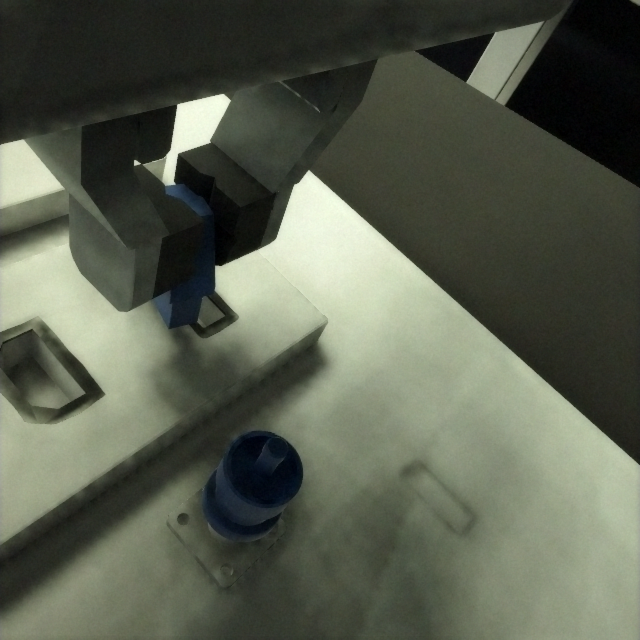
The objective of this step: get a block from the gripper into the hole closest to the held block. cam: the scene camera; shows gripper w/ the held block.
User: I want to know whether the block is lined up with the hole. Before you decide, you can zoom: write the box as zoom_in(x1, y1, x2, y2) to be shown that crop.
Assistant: zoom_in(0, 160, 260, 420)
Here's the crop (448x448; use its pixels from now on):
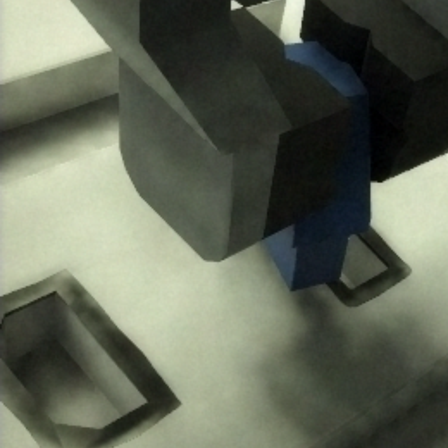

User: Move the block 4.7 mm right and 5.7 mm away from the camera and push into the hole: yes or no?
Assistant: No. Tilt the block's top 3.3° right and 2.9° toward the camera, pivoting on its bottom. Roll it 16.2° counterclockwise, as seen from its top. Then make that move, and guide it straight in.
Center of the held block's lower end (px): (286, 233)
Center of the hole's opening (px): (324, 230)
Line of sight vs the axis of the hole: 41.3°
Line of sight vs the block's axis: 43.7°
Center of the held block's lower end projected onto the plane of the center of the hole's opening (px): (281, 252)
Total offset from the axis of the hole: 7.3 mm
